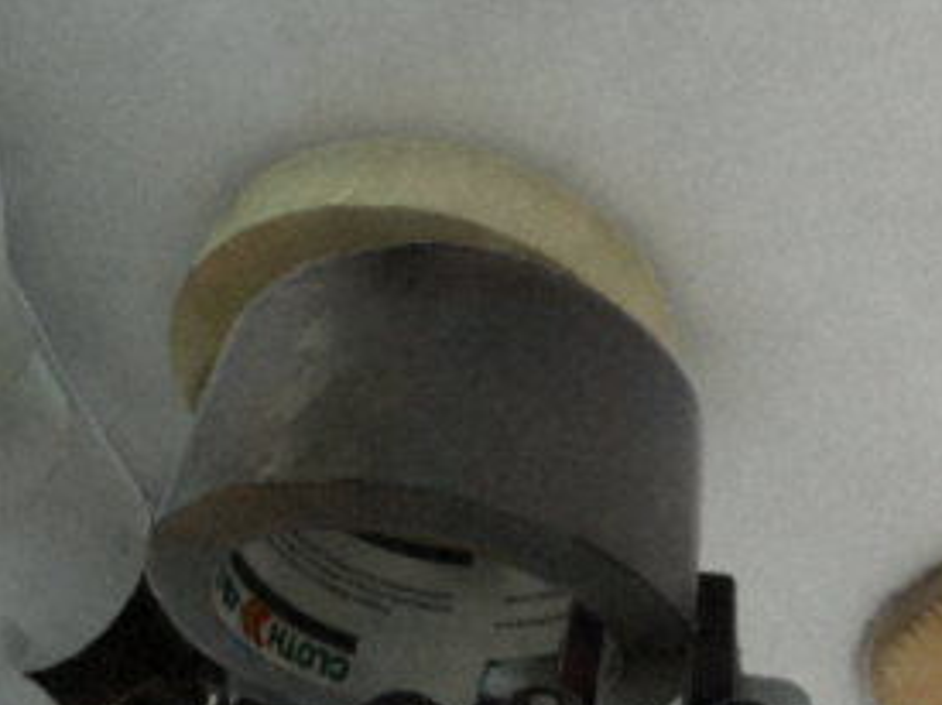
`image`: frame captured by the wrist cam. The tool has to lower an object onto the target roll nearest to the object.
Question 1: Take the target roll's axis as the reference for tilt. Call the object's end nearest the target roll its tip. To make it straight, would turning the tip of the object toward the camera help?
No
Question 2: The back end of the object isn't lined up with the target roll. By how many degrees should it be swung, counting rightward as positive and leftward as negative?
-2°
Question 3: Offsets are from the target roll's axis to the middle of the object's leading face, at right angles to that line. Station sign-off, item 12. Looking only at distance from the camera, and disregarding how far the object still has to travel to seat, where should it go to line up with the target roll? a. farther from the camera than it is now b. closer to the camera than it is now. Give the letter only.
a
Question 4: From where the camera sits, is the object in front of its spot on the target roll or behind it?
in front
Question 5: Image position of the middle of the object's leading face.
(457, 424)
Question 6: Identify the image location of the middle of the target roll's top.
(410, 414)
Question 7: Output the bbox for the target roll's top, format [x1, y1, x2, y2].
[166, 204, 669, 563]
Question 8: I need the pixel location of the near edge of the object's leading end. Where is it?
(512, 252)
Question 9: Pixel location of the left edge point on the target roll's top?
(165, 342)
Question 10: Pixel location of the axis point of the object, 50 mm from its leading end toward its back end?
(412, 639)
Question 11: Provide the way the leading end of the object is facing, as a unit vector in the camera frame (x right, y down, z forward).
[0.12, -0.72, 0.68]
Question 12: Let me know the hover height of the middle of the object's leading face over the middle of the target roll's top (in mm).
11.6 mm
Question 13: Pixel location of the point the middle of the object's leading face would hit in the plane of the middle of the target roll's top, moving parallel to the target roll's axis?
(468, 384)
